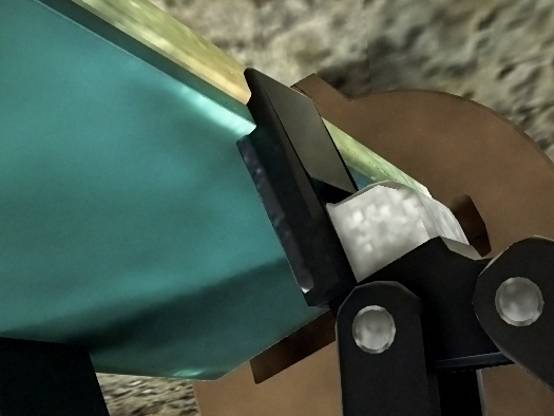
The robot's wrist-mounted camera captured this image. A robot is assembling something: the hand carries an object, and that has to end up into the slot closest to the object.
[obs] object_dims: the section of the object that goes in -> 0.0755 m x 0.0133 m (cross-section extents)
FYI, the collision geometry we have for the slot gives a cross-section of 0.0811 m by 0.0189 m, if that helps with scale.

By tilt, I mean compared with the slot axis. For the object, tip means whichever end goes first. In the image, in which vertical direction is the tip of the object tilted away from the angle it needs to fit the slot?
Up
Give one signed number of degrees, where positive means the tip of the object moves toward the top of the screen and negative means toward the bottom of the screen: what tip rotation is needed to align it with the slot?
-3
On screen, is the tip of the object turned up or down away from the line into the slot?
up
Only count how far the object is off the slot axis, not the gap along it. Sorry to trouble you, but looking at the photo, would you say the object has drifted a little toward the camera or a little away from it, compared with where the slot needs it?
toward
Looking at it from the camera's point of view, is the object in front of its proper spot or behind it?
front
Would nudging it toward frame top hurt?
No
